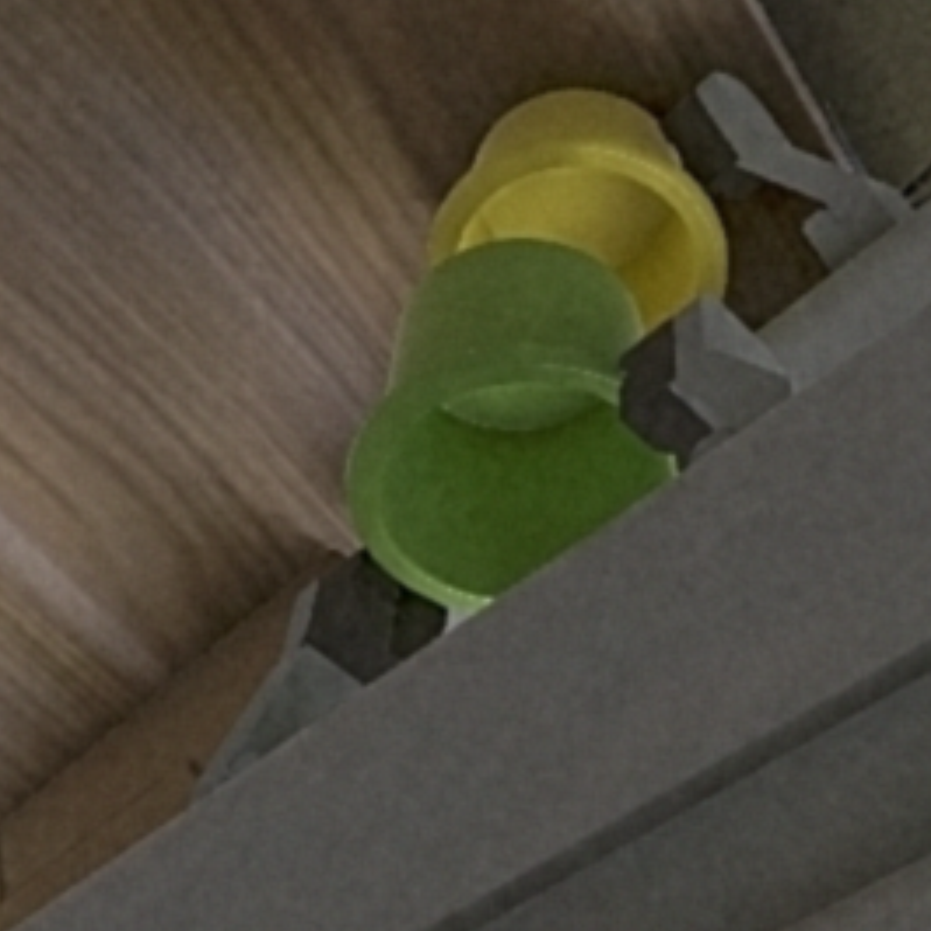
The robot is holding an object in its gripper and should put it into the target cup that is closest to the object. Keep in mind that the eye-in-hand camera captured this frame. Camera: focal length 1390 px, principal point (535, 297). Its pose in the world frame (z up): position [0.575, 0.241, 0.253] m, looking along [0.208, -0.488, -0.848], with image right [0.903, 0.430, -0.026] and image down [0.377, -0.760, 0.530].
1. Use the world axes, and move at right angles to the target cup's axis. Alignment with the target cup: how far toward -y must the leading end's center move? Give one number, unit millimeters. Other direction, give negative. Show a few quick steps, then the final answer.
Move to the right ≈ 9.4 mm, along [0.91, 0.41, 0.00]
Move away from the viewer ≈ 5.5 mm, along [0.41, -0.91, 0.00]
y: 9.4 × 0.41 + 5.5 × -0.91 = -1.2 mm
So: 1.2

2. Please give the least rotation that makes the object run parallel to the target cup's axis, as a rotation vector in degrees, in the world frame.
[-2, -5, 0]

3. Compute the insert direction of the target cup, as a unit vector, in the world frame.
[0.00, 0.00, -1.00]

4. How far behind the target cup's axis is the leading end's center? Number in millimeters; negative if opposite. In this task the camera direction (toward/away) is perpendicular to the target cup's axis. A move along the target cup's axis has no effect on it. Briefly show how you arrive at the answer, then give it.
Leading end at (519, 338), target cup at (576, 276)
Gap along the axis ≈ 29.1 mm
Pushed straight in, it lands at (525, 248)
Its miss has a component of 26.1 px toward the viewer
Scale that way ≈ 4.76 px/mm
Offset = 26.1 / 4.76 = 5.5 mm
So: -5.5

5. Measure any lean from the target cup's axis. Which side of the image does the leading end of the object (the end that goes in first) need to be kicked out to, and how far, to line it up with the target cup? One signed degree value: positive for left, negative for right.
-3°

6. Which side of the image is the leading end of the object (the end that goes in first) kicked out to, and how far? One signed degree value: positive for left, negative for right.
3°

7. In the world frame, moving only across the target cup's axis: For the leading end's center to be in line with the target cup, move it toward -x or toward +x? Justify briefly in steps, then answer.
Move to the right ≈ 9.4 mm, along [0.91, 0.41, 0.00]
Move away from the viewer ≈ 5.5 mm, along [0.41, -0.91, 0.00]
x: 9.4 × 0.91 + 5.5 × 0.41 = 10.8 mm
So: +x

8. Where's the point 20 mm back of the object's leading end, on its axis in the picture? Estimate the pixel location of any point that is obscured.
(522, 418)

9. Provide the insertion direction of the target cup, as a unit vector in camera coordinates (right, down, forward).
[0.03, -0.53, 0.85]

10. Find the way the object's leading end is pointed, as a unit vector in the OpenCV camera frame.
[-0.03, -0.58, 0.81]
